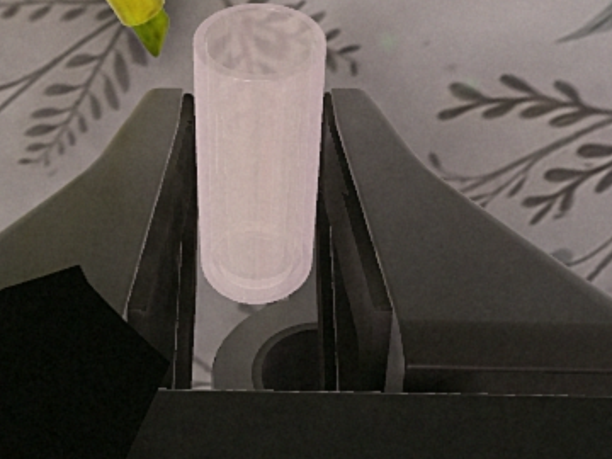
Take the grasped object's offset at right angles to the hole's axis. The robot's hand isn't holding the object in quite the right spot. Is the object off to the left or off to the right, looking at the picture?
It's off to the left.
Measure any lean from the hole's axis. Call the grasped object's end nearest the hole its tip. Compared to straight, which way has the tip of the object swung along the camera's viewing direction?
Away from the camera
